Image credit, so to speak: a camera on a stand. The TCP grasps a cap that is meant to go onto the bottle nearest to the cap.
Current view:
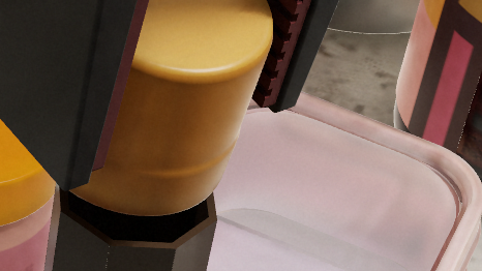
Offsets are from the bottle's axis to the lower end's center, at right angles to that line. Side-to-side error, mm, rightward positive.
-2.7 mm
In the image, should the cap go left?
No
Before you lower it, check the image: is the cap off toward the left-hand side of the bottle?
Yes
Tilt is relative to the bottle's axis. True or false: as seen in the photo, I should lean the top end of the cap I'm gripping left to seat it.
True
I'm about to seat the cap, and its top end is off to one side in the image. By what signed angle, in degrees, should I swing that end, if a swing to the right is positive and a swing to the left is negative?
-5°
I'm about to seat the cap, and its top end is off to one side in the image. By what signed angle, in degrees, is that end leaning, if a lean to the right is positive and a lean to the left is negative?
5°
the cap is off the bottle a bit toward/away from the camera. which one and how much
away, 3.1 mm
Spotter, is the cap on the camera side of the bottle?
No
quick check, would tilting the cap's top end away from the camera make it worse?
no
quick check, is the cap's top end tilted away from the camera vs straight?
no
